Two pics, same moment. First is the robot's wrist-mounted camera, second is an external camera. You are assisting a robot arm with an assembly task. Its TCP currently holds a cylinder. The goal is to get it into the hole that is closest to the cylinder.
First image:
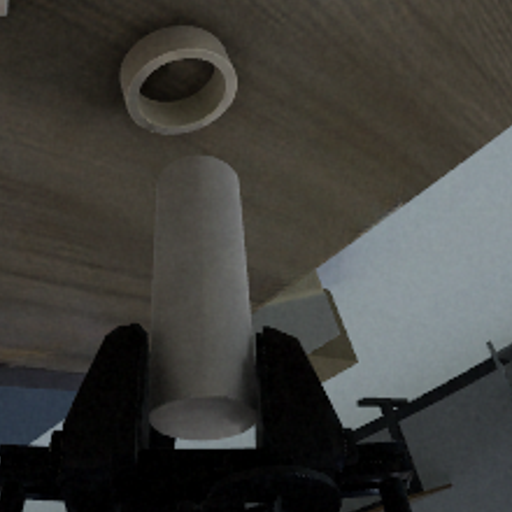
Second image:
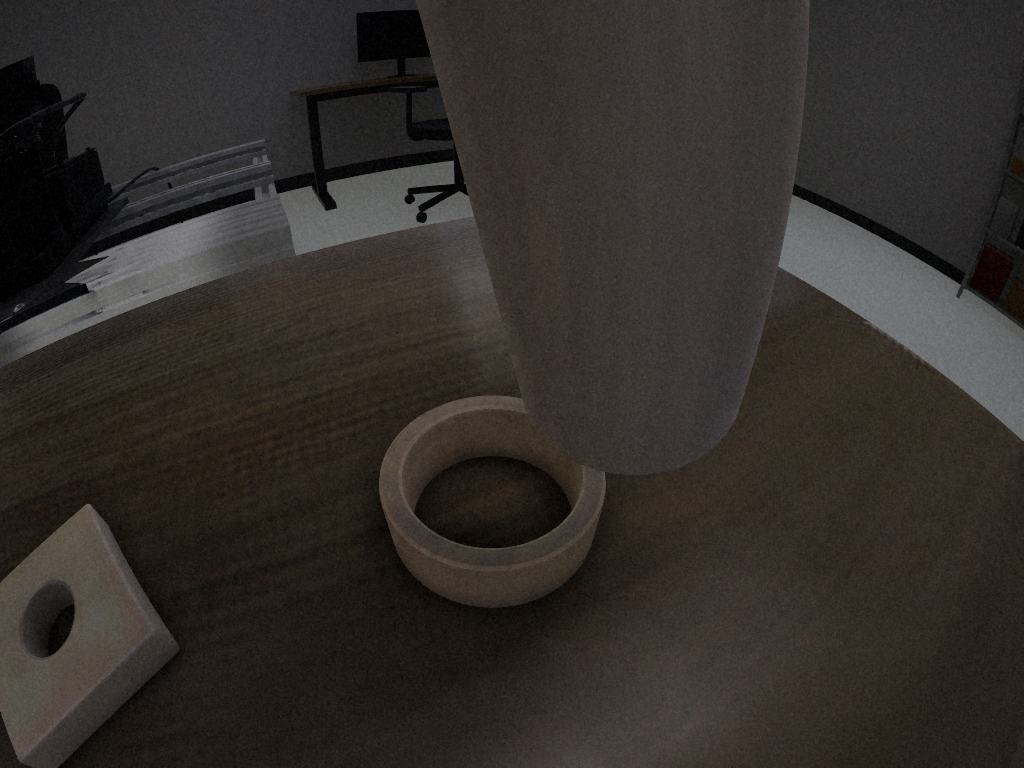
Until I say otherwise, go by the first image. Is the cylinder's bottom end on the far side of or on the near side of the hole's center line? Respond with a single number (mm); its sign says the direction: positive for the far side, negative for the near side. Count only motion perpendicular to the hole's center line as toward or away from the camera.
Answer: +19.3

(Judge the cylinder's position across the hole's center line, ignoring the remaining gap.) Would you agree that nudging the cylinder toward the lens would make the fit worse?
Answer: No

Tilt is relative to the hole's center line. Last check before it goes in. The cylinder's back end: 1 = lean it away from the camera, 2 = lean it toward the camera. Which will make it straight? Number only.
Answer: 1

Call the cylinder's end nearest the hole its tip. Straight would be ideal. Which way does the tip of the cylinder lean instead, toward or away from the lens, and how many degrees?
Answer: Away from the lens, 10°

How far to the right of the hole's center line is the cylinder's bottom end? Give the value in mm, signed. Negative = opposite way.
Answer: -5.3

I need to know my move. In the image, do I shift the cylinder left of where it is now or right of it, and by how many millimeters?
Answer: Right of it, 5.3 mm

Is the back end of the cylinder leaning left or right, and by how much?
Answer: Left, 11°
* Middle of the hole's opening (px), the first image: [182, 95]
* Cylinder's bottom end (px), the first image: [198, 185]
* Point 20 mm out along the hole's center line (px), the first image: [196, 132]
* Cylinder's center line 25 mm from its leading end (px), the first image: [198, 237]
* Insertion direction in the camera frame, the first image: [-0.25, -0.83, 0.49]
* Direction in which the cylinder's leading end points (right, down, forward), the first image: [-0.02, -0.79, 0.62]
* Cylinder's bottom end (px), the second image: [632, 377]
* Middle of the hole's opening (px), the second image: [492, 467]
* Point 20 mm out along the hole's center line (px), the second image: [490, 379]
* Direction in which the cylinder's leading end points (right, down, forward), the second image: [0.18, 0.64, 0.75]
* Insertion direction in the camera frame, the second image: [-0.02, 0.77, 0.63]
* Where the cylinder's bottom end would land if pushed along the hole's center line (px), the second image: [601, 500]
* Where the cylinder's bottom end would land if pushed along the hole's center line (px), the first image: [181, 134]

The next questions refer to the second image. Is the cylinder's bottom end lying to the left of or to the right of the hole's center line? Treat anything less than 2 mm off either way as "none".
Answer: Right

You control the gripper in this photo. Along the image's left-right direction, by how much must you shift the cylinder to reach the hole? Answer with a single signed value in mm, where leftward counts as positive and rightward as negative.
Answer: +19.5 mm

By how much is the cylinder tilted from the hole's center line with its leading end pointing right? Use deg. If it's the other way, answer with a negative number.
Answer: +10
